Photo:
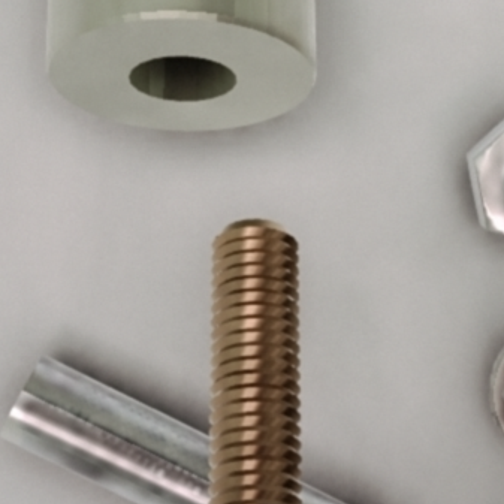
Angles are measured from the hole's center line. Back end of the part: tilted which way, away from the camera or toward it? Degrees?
Toward the camera, 9°

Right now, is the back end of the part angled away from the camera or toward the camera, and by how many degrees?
Toward the camera, 9 degrees

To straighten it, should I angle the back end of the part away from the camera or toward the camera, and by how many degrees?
Away from the camera, 9 degrees

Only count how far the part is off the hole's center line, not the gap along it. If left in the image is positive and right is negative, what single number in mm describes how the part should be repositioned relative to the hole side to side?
+7 mm

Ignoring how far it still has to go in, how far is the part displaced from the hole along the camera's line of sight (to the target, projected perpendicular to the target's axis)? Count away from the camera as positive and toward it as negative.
-3 mm

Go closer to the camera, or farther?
Farther.

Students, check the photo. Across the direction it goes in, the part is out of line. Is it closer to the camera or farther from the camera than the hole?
Closer
